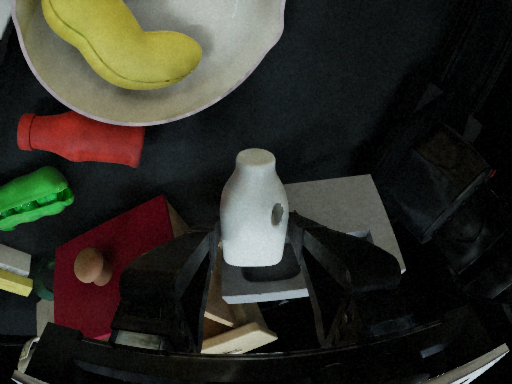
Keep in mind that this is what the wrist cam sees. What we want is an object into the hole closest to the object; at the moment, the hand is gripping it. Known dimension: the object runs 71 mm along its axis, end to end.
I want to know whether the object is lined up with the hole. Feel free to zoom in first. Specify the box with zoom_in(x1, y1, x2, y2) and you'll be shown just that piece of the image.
zoom_in(160, 110, 380, 330)
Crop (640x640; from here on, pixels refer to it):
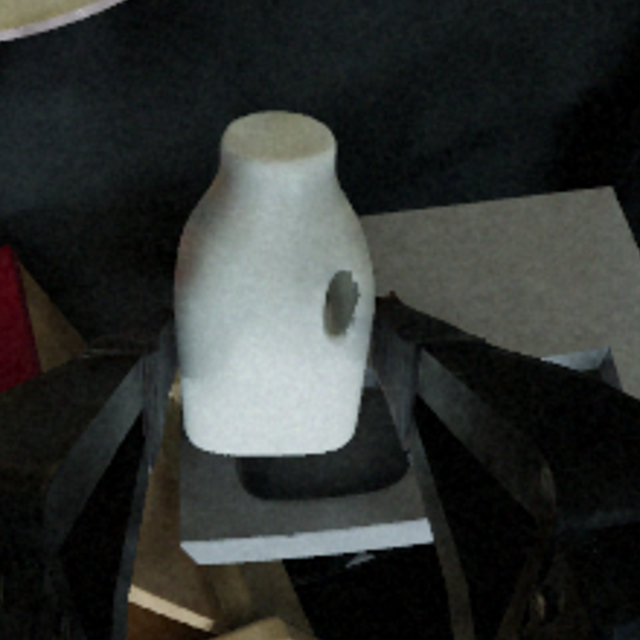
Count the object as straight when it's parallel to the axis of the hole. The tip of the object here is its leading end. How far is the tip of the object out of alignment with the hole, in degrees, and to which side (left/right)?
12 degrees, left
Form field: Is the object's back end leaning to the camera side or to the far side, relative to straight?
The back end leans 14° to the far side.
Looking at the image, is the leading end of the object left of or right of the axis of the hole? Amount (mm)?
Left, 10.4 mm
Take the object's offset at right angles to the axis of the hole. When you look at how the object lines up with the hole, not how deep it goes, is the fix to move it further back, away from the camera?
No
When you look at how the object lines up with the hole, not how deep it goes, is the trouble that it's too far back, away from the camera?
Yes
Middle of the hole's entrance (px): (320, 432)
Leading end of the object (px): (269, 407)
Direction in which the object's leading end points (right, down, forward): [-0.03, 0.81, 0.59]
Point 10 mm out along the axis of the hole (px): (317, 416)
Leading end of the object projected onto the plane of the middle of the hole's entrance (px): (275, 428)
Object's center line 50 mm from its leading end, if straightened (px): (231, 287)
